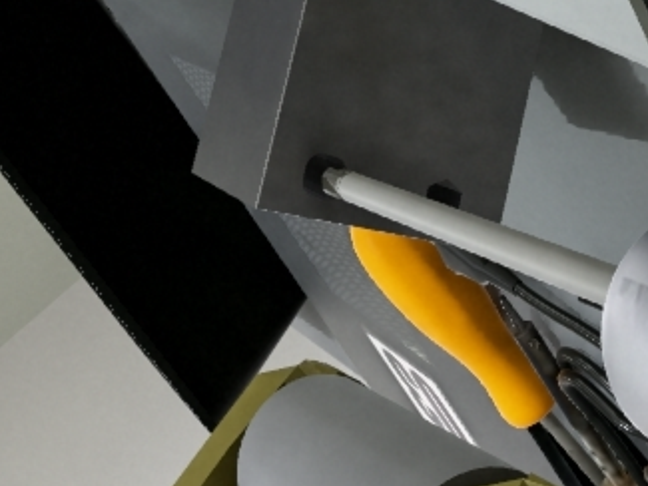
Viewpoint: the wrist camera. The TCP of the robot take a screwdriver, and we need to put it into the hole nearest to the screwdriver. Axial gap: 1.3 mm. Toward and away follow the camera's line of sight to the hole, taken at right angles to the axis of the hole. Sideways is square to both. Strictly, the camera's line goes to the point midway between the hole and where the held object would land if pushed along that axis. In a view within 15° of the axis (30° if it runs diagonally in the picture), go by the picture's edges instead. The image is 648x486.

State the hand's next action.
It's lined up and straight, so push it straight in.
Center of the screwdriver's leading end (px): (326, 177)
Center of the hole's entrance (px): (324, 177)
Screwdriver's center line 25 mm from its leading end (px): (374, 195)
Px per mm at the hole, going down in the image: 5.0
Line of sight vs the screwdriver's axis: 22 deg
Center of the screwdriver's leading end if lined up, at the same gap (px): (326, 178)
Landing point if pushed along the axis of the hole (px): (324, 176)
